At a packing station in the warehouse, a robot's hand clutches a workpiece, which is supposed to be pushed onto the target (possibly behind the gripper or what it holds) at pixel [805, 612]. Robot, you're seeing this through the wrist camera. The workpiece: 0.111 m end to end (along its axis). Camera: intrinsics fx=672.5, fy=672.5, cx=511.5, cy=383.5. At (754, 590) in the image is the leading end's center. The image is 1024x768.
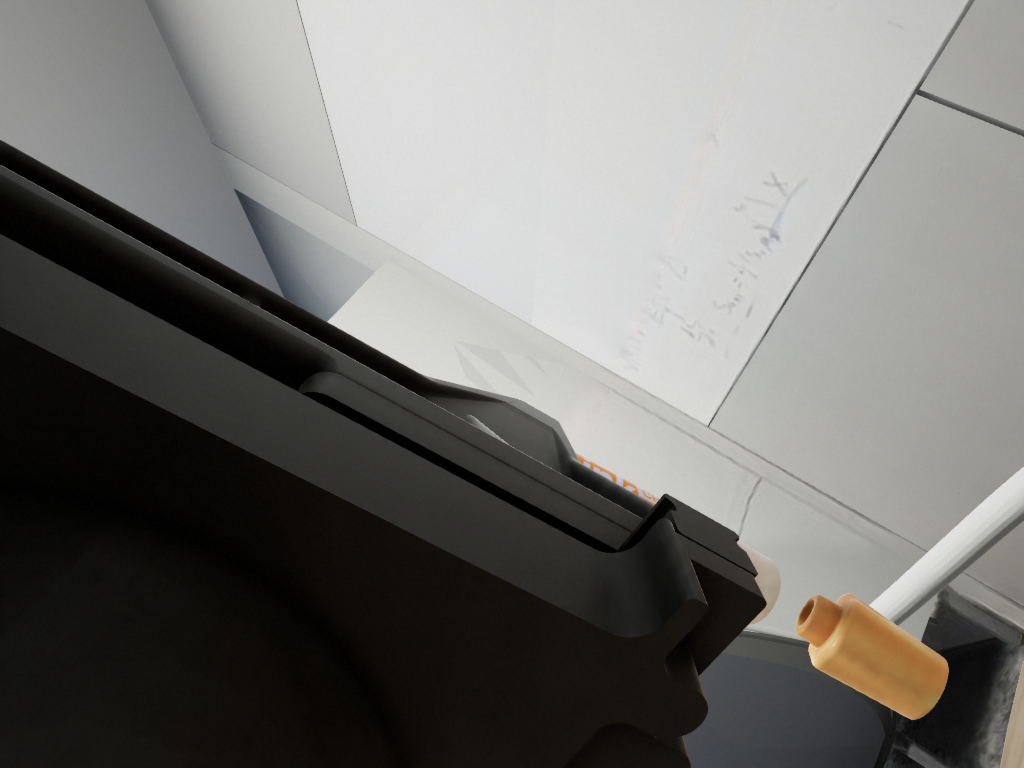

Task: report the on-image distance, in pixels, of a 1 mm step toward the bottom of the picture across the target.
4.2
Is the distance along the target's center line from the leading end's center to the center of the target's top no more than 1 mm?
No
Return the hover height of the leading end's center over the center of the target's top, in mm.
11.2 mm
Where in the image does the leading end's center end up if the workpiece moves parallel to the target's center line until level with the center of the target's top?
(796, 617)
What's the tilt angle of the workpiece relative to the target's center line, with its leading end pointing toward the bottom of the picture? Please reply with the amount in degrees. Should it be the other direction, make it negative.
-4
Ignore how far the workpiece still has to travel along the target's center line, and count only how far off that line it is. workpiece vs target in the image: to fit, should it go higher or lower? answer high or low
high
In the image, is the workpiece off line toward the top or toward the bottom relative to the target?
Toward the bottom
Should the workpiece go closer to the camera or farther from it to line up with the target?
Closer
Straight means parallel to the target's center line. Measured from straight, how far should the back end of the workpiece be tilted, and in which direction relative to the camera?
29°, away from the camera
